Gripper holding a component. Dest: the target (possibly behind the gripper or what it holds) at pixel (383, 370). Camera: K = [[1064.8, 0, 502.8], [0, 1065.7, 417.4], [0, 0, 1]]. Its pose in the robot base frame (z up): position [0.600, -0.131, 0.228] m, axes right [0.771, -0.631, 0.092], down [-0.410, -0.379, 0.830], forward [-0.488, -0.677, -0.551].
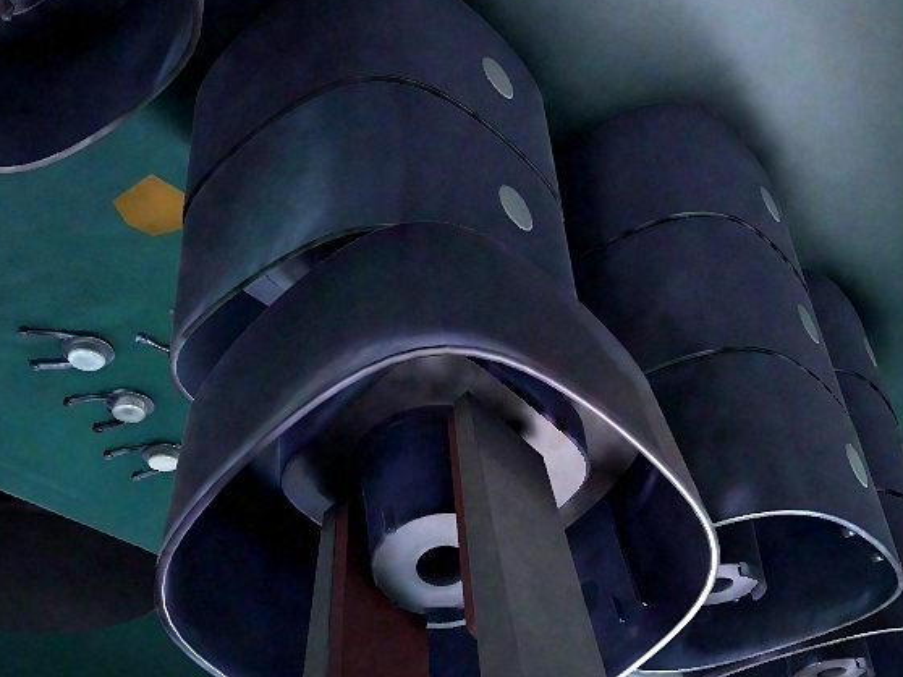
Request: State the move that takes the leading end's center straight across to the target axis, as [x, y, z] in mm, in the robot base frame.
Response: [-17.8, -7.1, 0.0]
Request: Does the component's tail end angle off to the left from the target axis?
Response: no
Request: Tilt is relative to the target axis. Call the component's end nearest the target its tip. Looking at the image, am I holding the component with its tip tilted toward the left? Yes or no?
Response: Yes
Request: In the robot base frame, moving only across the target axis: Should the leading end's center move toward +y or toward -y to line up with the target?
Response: -y
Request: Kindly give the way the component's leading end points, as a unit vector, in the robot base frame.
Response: [-0.26, -0.24, -0.93]
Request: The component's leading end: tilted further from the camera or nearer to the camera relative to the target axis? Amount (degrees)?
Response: further, 21°
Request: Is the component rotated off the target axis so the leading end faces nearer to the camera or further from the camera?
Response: further
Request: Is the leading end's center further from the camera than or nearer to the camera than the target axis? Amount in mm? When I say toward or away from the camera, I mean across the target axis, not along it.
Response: nearer, 17.2 mm
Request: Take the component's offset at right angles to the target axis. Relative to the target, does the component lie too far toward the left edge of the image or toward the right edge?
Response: It lies too far toward the right edge.
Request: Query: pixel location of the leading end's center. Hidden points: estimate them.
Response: [427, 433]
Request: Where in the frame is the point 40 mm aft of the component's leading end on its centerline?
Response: [444, 575]
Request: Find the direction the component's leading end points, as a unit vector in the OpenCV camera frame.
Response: [-0.13, -0.58, 0.81]
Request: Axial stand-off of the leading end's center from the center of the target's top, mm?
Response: 28.3 mm
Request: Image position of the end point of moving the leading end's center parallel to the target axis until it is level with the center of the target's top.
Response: [420, 320]
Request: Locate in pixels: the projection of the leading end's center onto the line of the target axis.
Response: [387, 480]
